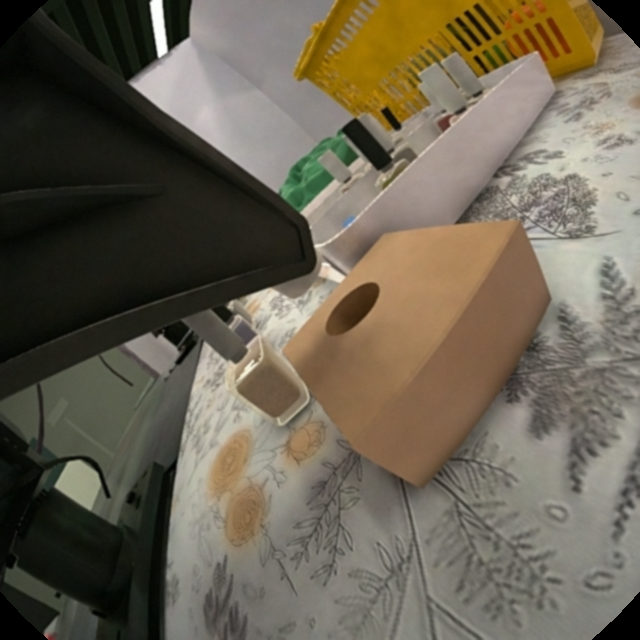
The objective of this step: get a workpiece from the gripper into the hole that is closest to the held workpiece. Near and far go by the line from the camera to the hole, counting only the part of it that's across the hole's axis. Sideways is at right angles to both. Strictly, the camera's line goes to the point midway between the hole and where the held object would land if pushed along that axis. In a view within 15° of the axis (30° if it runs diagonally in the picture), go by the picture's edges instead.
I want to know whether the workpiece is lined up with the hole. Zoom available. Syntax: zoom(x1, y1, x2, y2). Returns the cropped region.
zoom(220, 220, 410, 410)
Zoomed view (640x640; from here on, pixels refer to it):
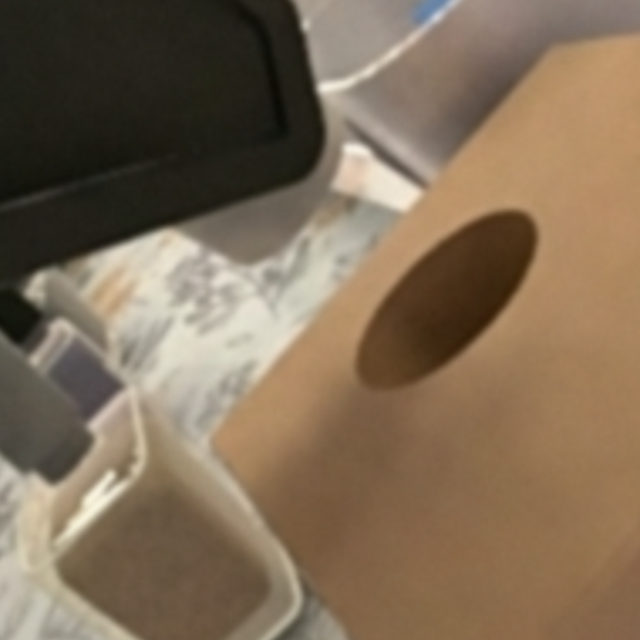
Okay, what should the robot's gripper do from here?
Swing the workpiece's tail end 10° up in the image and 15° away from the camera, pivoting on its leading end. Shift the workpiece 3 mm up in the image. Then guide it straight in.
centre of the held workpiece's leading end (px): (282, 182)
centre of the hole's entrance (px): (442, 296)
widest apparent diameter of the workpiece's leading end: 189 px
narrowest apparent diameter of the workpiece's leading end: 86 px
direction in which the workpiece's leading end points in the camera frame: [0.73, 0.39, 0.56]
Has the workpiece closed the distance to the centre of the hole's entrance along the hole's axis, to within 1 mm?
no
